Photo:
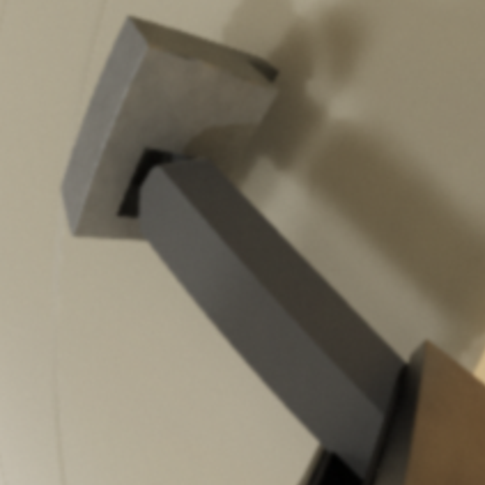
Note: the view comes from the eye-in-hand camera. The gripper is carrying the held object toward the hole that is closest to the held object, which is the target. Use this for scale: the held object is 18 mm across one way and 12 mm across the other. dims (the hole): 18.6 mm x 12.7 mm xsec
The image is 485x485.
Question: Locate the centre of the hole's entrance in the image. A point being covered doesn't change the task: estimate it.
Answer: x=154, y=186
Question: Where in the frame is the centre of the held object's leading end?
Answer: x=163, y=184
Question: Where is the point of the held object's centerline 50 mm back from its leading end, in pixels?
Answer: x=323, y=363
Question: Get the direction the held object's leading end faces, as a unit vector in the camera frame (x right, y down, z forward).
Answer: [-0.68, -0.67, 0.30]
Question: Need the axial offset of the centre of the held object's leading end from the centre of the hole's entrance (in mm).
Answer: 4.4 mm
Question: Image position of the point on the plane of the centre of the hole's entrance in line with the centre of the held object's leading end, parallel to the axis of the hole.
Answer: x=157, y=172
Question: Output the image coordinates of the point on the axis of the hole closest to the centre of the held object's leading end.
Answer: x=160, y=198
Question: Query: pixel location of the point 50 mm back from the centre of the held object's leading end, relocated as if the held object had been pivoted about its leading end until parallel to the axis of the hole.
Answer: x=276, y=384
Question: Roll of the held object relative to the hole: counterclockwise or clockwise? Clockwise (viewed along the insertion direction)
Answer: counterclockwise
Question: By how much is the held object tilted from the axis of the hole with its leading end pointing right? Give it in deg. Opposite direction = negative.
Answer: -10
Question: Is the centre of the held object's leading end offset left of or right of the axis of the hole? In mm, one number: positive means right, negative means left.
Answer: 2.0
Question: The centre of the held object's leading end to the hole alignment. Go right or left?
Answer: left
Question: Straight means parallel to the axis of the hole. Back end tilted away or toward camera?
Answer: away
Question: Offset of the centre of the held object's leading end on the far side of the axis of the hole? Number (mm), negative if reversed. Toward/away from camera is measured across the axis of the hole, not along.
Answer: -3.3
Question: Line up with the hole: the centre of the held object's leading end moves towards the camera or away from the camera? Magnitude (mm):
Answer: away, 3.3 mm
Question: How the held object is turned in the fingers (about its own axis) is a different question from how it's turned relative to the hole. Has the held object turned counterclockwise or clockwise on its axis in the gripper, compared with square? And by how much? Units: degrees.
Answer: counterclockwise, 11 degrees
